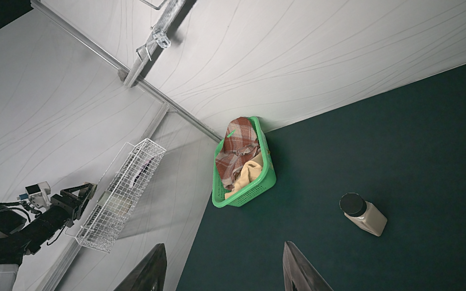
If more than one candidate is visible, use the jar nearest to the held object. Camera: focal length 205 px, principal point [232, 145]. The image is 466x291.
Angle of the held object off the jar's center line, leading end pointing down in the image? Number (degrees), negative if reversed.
-12

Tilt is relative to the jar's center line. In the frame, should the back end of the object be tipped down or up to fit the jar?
up

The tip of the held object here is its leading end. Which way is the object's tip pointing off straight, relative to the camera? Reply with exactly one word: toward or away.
toward

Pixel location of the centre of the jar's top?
[101, 196]

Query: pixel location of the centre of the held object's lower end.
[94, 191]

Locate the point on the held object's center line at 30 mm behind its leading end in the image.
[83, 189]

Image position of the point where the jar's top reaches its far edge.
[100, 196]

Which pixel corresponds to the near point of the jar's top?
[102, 197]

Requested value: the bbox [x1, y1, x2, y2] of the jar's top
[96, 190, 105, 203]

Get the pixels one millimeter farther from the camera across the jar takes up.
0.0

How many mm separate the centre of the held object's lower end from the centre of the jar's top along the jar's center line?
Can't tell exactly at this size: probably 0 to 53 mm. A closer look would settle it.
